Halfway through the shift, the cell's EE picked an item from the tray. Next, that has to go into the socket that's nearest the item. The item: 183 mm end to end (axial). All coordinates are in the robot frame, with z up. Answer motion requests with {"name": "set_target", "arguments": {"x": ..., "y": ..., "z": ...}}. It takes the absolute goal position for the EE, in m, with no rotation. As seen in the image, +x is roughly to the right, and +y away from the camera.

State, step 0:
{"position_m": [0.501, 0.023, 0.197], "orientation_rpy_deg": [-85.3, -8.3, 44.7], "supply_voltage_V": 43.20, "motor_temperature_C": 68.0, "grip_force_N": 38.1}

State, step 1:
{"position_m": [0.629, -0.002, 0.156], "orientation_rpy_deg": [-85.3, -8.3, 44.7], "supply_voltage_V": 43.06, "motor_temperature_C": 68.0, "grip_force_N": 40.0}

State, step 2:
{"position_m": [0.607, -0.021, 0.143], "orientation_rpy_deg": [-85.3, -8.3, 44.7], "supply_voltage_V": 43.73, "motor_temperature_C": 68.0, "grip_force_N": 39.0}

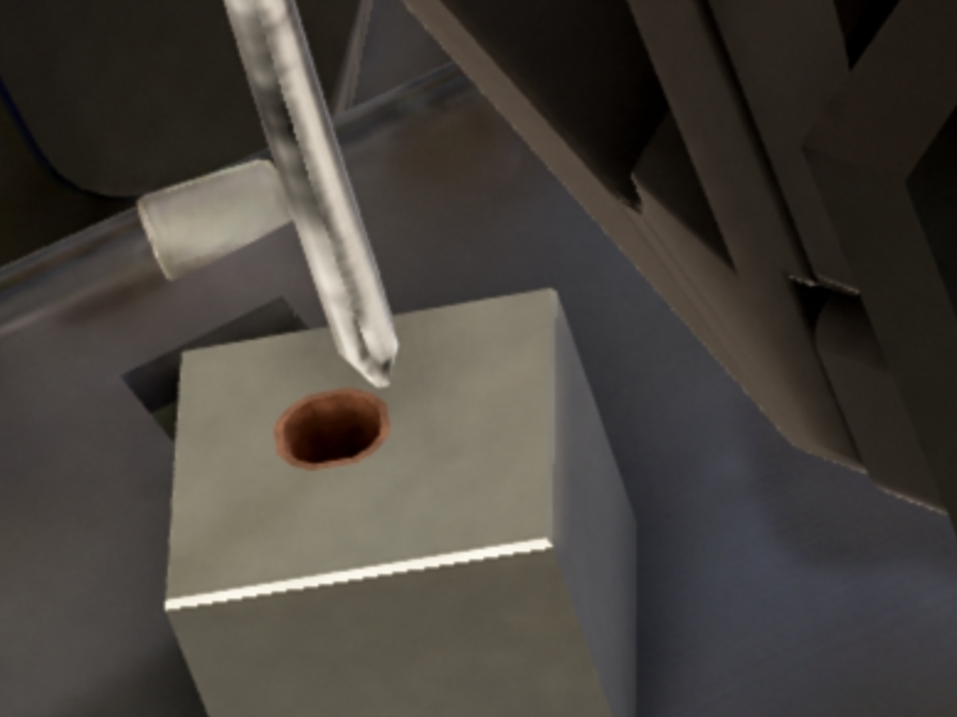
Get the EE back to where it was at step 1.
{"name": "set_target", "arguments": {"x": 0.629, "y": -0.002, "z": 0.156}}
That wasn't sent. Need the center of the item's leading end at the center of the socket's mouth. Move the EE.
{"name": "set_target", "arguments": {"x": 0.603, "y": -0.021, "z": 0.140}}
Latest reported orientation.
[-85.3, -8.3, 44.7]
